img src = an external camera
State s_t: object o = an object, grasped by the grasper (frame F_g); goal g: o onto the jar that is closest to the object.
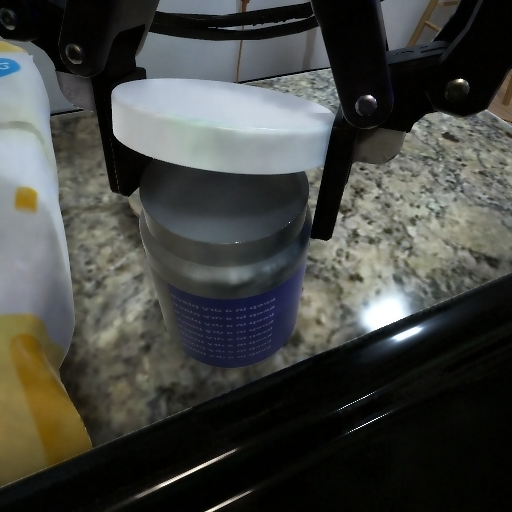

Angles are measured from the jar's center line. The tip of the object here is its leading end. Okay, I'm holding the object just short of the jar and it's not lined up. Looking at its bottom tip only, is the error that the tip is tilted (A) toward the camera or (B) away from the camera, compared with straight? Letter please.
A

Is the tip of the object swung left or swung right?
It's swung left.
